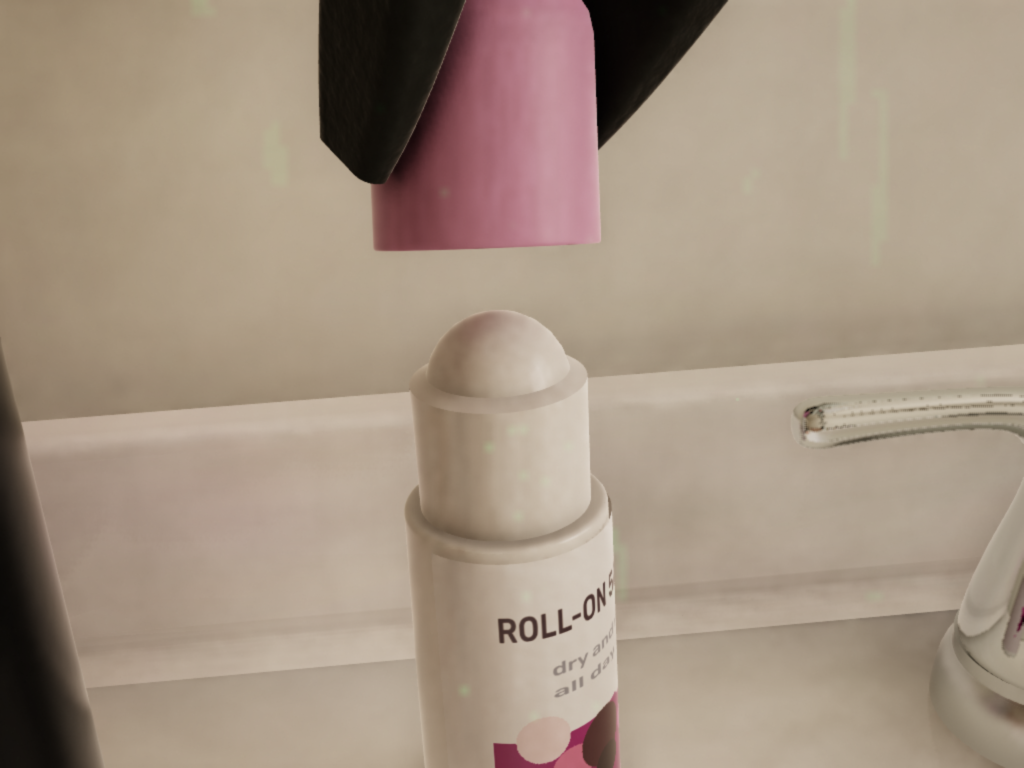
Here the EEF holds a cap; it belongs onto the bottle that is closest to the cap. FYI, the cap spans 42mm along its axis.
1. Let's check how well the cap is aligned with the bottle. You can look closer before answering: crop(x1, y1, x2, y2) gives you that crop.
crop(290, 0, 720, 430)
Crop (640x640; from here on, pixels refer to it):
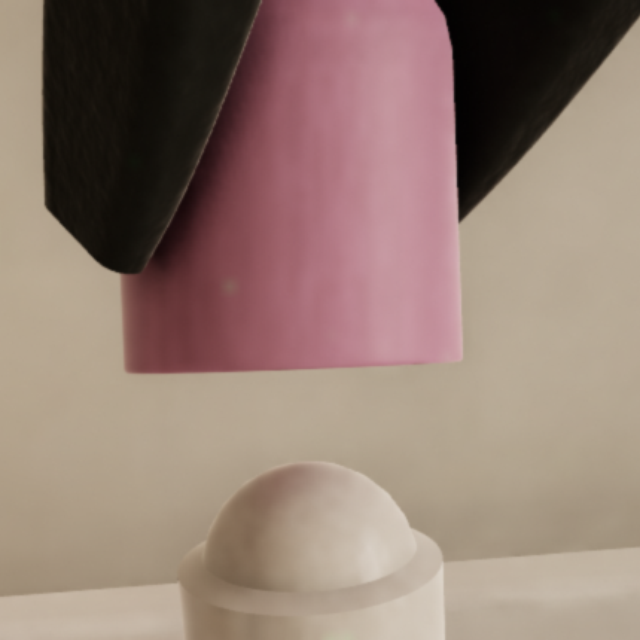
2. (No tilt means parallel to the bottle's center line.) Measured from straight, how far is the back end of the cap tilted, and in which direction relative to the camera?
14°, away from the camera
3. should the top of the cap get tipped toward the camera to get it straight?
yes
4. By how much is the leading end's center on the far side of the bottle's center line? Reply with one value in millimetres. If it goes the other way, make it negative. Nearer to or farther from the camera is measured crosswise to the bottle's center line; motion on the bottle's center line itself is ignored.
-0.3
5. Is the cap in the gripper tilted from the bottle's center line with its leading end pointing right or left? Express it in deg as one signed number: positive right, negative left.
-1
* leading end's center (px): (293, 367)
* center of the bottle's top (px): (304, 468)
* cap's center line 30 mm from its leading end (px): (282, 83)
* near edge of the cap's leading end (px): (295, 369)
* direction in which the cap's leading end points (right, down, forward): [0.04, 0.99, 0.14]
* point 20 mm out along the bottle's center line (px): (293, 291)
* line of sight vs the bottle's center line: 71°
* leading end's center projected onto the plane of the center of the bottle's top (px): (300, 469)
